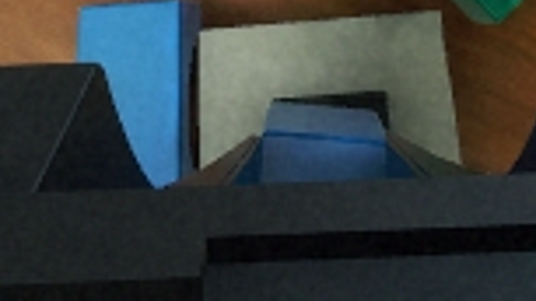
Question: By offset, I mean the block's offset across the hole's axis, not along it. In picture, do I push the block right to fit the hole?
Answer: Yes
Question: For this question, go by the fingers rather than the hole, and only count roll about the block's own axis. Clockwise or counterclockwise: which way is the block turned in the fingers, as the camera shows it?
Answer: clockwise
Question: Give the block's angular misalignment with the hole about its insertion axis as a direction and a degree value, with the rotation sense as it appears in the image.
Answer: clockwise 9 deg
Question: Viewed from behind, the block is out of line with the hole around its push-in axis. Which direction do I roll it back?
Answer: Counterclockwise
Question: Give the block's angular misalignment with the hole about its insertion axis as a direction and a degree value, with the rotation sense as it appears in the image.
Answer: clockwise 9 deg
